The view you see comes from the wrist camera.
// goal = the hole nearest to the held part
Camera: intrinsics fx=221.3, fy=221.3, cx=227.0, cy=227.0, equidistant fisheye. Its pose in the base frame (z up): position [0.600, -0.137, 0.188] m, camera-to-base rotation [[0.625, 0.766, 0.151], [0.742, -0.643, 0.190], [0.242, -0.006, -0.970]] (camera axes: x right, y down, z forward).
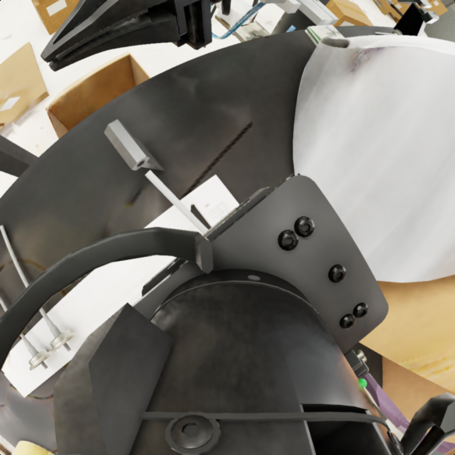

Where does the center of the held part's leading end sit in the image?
(147, 172)

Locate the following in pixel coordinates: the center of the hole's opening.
(140, 163)

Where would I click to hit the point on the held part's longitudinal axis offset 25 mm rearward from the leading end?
(175, 201)

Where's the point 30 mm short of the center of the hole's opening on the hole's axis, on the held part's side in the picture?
(171, 201)

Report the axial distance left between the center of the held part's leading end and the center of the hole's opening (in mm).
7.1

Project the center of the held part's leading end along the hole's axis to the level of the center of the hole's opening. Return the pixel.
(140, 163)

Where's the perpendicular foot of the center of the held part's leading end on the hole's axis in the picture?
(147, 172)

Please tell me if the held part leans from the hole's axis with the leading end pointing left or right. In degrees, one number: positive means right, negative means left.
-5

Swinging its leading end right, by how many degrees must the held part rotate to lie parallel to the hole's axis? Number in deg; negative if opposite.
+5

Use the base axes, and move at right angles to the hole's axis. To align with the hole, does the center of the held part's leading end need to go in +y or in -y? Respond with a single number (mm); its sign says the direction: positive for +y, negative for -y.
+0.2

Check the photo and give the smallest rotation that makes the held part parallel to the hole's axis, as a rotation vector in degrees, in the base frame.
[0, -16, -7]

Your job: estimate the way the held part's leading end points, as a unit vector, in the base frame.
[-0.96, -0.11, 0.27]

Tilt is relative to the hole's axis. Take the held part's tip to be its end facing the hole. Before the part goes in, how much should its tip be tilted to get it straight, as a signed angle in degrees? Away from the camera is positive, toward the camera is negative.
+16°
